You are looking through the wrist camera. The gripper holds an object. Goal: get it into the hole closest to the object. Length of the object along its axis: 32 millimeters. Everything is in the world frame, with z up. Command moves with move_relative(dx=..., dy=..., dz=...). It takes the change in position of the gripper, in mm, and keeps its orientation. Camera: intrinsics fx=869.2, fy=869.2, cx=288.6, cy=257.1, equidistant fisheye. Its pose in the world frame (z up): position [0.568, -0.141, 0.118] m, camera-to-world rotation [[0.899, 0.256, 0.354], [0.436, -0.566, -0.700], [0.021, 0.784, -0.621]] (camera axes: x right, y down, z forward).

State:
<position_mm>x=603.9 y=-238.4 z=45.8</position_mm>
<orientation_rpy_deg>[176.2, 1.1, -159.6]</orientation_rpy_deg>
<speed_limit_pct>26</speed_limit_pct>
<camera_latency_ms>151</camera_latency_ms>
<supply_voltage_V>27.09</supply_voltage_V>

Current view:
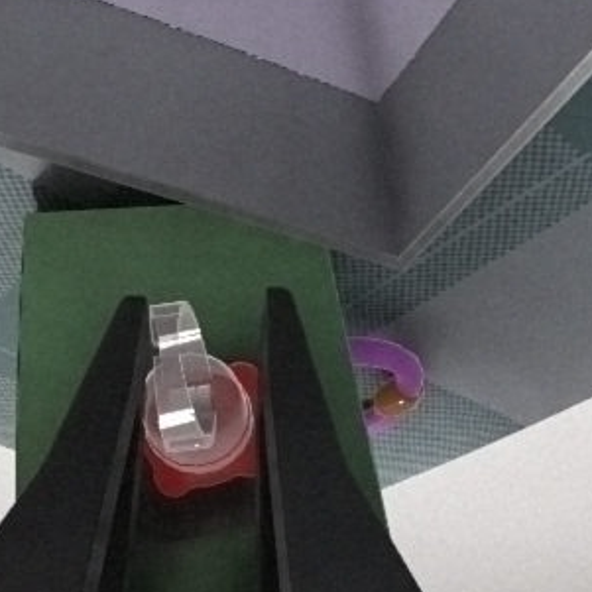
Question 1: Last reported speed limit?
26%

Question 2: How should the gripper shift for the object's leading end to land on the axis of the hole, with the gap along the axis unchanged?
move_relative(dx=0.4, dy=0.1, dz=0.2)
